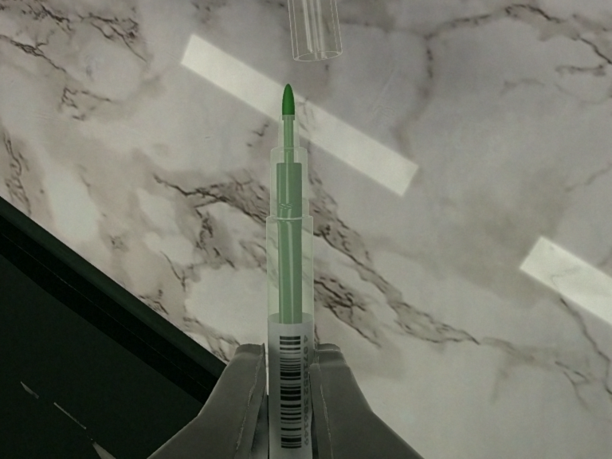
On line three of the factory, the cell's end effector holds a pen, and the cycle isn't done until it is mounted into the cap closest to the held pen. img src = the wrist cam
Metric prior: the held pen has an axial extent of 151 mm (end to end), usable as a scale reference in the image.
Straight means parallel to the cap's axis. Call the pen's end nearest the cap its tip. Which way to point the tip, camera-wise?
Away from the camera.

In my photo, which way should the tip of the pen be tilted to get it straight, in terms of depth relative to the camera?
Away from the camera

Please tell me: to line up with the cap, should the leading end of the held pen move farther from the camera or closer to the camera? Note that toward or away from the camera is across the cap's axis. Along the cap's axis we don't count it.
Farther

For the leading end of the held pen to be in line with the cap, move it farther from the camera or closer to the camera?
Farther

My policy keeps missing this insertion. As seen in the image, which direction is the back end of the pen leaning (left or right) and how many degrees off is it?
Left, 6 degrees

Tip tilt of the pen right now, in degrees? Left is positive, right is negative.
-6°

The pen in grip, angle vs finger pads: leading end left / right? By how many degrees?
0 degrees

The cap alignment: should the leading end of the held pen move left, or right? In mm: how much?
Right, 6.8 mm

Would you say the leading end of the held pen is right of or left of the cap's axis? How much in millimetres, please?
Left, 6.8 mm
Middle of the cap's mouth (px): (317, 56)
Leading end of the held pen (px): (288, 83)
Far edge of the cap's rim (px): (317, 59)
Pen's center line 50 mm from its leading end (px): (290, 325)
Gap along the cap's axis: 6.2 mm
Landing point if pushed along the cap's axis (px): (284, 52)
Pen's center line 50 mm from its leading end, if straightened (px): (317, 327)
